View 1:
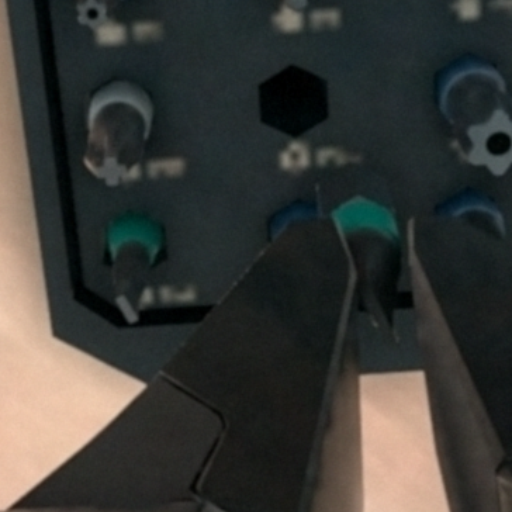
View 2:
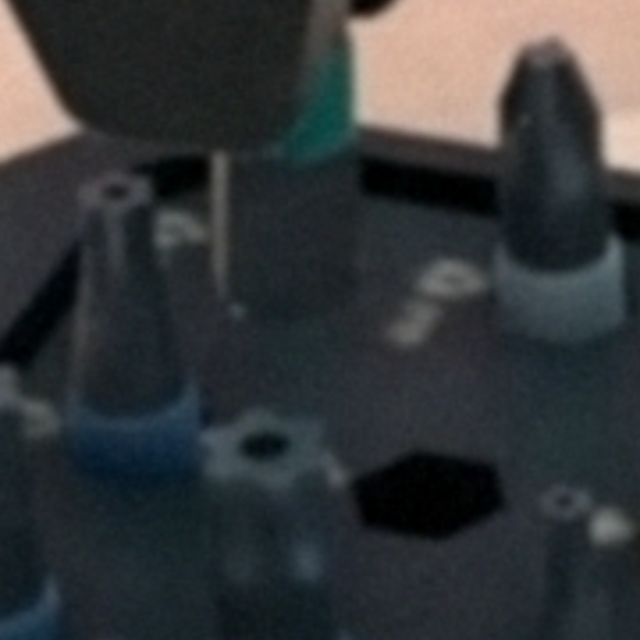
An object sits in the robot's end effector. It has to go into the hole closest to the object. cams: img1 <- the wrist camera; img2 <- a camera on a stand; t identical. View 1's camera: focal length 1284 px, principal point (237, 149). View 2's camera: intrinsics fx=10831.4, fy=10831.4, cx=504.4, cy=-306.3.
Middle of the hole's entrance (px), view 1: (293, 101)
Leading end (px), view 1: (350, 195)
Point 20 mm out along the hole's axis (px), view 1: (307, 180)
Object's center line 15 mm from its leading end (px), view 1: (366, 260)
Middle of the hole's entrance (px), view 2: (428, 495)
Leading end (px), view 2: (285, 292)
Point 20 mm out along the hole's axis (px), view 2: (406, 144)
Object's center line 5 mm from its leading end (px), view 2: (286, 203)
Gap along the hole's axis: 13.4 mm
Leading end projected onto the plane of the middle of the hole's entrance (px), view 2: (302, 527)
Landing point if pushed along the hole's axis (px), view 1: (337, 141)
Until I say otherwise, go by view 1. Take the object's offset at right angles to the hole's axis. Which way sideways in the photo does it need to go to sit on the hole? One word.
left
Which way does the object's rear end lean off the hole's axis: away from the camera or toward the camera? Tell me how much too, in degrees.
Toward, 4 deg
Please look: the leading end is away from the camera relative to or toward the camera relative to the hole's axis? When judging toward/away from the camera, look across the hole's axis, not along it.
Away
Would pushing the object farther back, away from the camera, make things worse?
Yes
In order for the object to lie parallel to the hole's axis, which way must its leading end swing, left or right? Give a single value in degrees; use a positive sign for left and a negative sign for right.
0
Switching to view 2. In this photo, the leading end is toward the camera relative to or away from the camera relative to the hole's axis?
Toward
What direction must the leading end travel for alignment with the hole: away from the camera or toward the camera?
Away
